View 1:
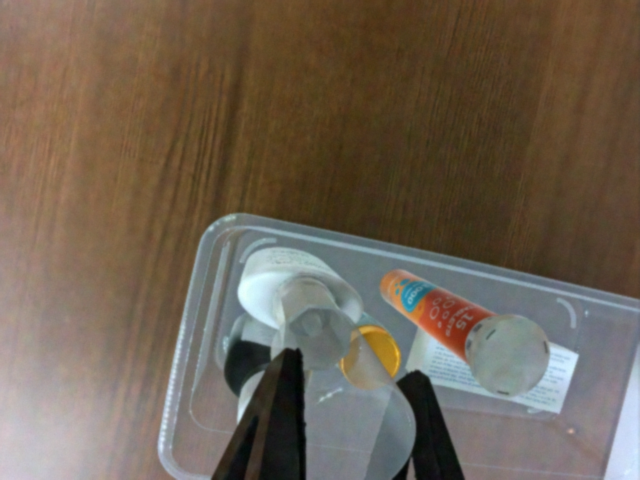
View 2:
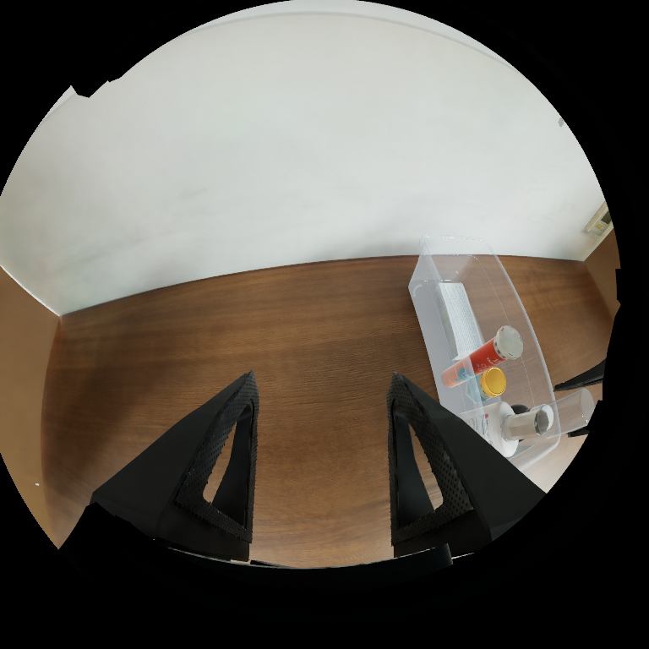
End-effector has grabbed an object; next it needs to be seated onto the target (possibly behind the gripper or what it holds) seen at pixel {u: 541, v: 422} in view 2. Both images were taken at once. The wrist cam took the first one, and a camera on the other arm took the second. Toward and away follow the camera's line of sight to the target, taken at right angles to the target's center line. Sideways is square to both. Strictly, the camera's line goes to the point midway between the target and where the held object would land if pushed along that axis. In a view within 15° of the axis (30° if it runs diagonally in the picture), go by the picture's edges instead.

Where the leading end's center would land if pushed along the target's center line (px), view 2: (542, 422)
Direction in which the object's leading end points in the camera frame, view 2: [-0.08, 0.51, 0.85]
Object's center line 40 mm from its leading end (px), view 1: (349, 424)

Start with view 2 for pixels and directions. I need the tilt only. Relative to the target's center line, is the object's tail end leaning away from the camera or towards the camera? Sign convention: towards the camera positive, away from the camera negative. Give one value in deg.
-3

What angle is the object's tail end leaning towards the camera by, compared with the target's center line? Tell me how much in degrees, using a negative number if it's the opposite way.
-3

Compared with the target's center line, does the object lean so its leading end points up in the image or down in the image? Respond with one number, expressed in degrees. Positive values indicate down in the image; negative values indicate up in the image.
5

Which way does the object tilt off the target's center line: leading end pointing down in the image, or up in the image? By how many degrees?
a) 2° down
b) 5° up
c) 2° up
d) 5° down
d
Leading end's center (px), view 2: (547, 421)
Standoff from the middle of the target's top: 6 mm
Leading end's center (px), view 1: (316, 349)
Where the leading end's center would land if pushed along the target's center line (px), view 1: (314, 343)
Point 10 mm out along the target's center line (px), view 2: (549, 420)
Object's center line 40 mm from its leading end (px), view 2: (581, 408)
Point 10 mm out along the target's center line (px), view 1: (322, 348)
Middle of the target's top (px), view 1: (317, 337)

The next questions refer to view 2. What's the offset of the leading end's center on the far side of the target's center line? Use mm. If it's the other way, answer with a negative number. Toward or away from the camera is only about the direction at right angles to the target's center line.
2

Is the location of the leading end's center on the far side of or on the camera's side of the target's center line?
Far side

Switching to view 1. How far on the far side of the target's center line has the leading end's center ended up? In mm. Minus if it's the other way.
2

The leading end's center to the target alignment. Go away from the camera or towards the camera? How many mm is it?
Towards, 2 mm
